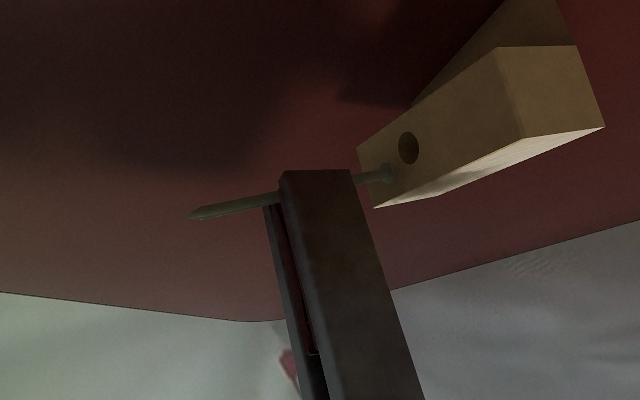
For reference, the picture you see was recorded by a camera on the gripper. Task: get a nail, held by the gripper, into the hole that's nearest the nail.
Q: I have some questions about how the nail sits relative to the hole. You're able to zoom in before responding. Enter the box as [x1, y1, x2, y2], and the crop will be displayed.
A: [320, 130, 440, 250]
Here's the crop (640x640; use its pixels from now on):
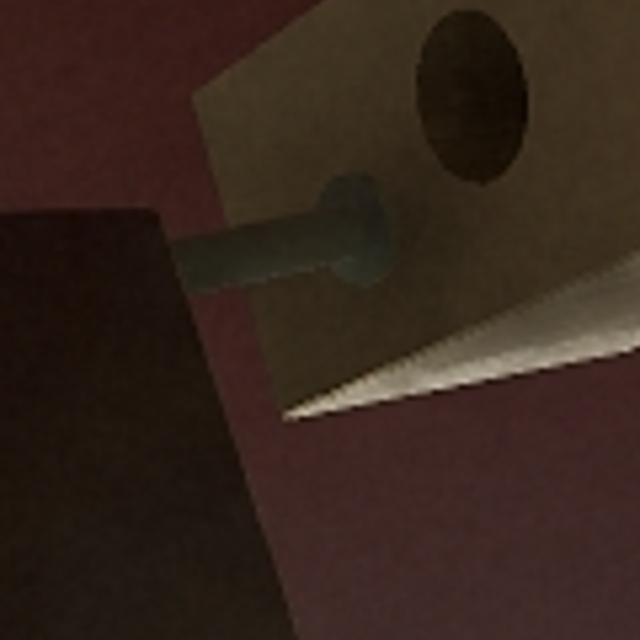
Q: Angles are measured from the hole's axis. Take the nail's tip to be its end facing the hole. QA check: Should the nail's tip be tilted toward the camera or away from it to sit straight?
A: The tip should be tilted 4° toward the camera.
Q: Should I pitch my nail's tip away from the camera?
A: No.
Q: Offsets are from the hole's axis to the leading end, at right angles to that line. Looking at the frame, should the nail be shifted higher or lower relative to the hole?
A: Higher
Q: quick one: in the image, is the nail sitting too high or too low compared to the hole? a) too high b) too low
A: b
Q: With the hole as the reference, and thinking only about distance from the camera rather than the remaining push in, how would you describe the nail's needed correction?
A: Closer to the camera
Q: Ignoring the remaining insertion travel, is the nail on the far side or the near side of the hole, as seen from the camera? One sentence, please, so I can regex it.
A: It is on the far side.
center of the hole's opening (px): (470, 96)
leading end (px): (364, 227)
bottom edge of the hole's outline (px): (483, 185)
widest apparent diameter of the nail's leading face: 111 px
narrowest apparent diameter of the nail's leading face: 71 px
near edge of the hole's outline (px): (527, 86)
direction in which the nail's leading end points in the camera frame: [0.83, -0.19, 0.51]
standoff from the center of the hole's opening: 3.7 mm
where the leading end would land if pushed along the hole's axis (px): (420, 218)
